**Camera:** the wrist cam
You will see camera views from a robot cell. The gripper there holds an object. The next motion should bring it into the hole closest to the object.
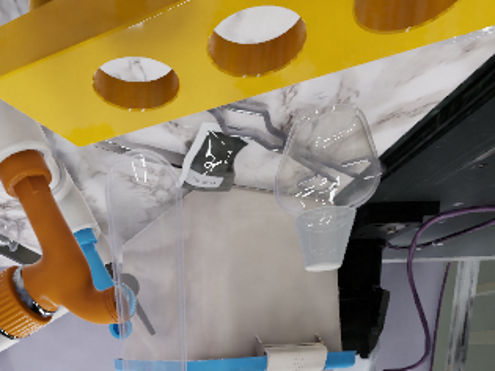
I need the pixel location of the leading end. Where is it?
(140, 149)
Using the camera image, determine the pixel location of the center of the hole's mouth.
(137, 86)
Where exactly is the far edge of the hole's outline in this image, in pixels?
(138, 110)
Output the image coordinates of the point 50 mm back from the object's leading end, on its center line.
(154, 351)
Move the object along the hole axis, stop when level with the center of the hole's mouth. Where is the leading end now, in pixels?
(134, 59)
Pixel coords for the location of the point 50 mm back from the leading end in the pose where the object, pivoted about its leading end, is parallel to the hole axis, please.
(154, 357)
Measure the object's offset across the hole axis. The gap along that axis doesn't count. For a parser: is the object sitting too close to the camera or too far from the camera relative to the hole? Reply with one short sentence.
It is too close to the camera.
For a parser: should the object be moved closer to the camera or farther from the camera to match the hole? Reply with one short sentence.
It should be moved farther from the camera.
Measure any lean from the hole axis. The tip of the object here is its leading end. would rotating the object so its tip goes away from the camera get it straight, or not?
yes
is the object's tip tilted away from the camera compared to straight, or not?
no
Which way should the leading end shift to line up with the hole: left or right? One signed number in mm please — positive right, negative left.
0
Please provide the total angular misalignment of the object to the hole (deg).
14.7°
